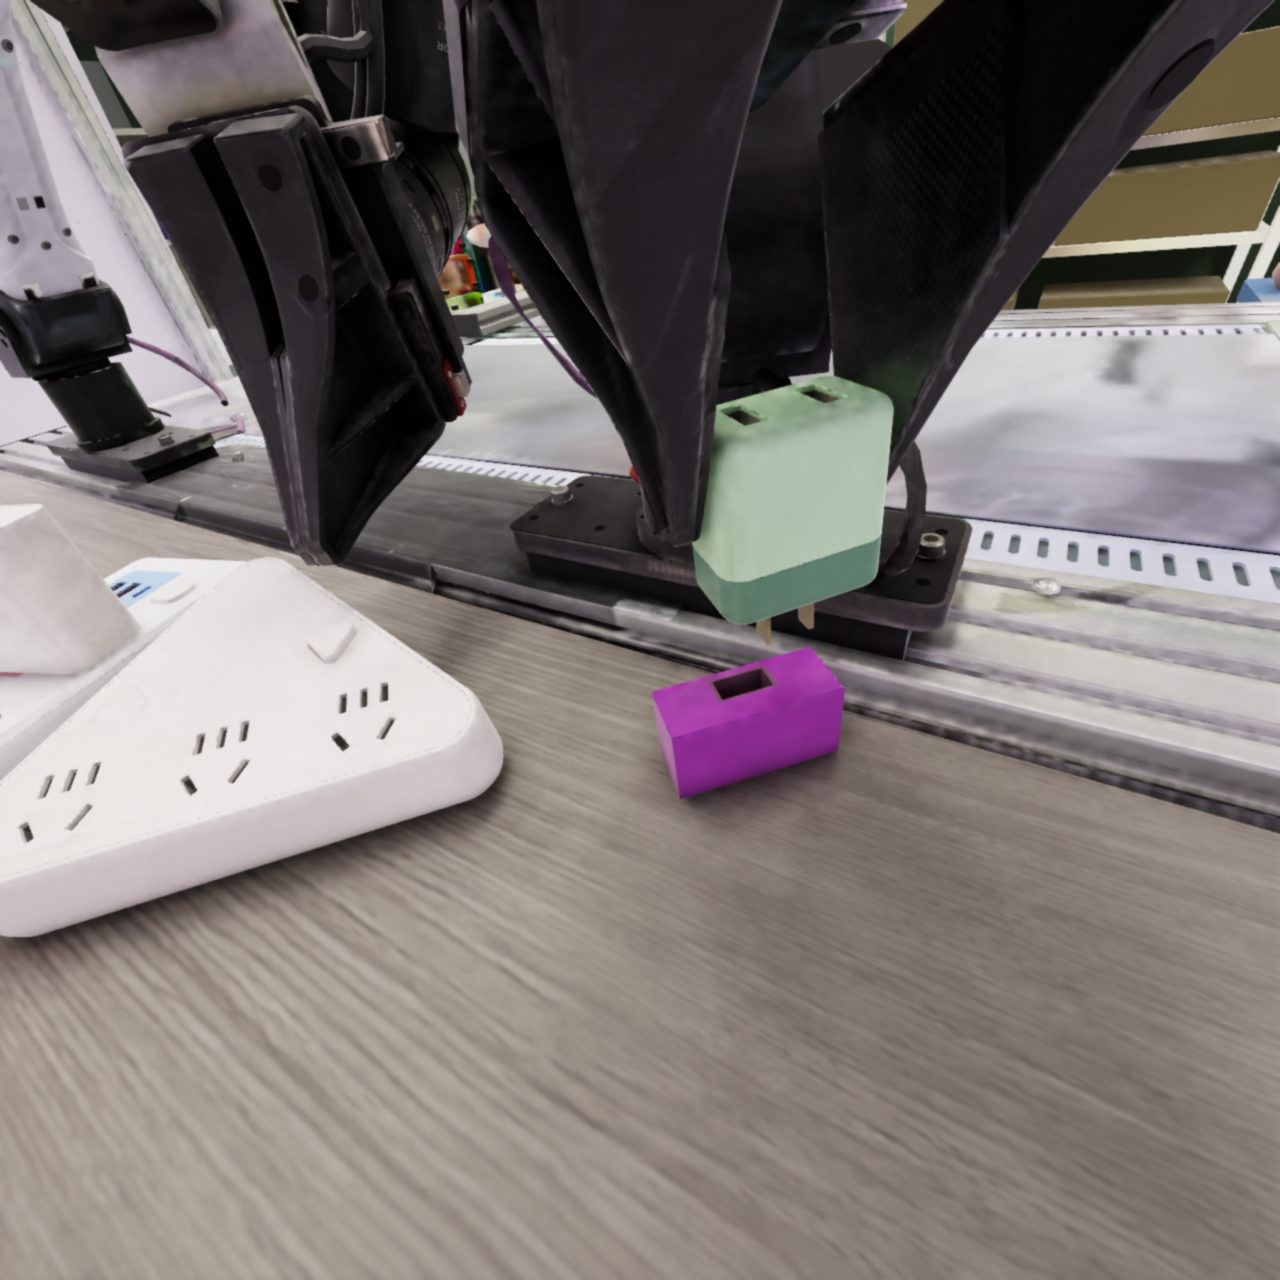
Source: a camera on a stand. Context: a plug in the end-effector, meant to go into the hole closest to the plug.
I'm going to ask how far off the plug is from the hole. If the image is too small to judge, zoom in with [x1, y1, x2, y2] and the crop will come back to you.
[590, 370, 960, 740]
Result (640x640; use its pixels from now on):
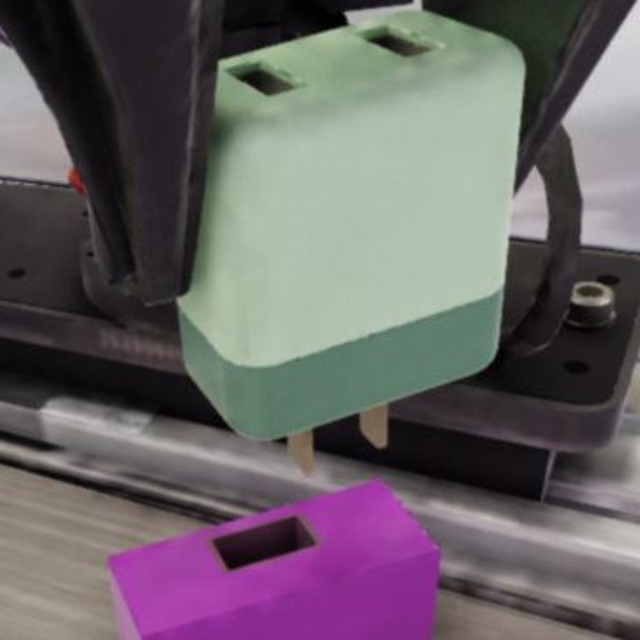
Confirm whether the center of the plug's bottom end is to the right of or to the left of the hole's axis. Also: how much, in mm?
right, 12 mm
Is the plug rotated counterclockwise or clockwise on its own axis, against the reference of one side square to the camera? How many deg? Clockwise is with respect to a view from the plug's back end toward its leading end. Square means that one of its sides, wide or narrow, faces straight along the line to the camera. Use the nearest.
counterclockwise, 28°
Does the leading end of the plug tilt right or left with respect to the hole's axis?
right
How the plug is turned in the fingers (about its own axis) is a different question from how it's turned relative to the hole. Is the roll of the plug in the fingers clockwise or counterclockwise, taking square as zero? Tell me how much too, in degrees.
0°
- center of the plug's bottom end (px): (337, 452)
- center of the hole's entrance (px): (263, 542)
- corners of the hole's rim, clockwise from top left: (211, 539), (296, 515), (317, 544), (228, 570)
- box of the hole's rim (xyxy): [211, 515, 317, 570]
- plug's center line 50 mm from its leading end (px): (332, 147)
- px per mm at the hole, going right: 5.8
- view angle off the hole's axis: 47°
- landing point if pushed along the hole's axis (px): (334, 544)
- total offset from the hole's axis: 12 mm
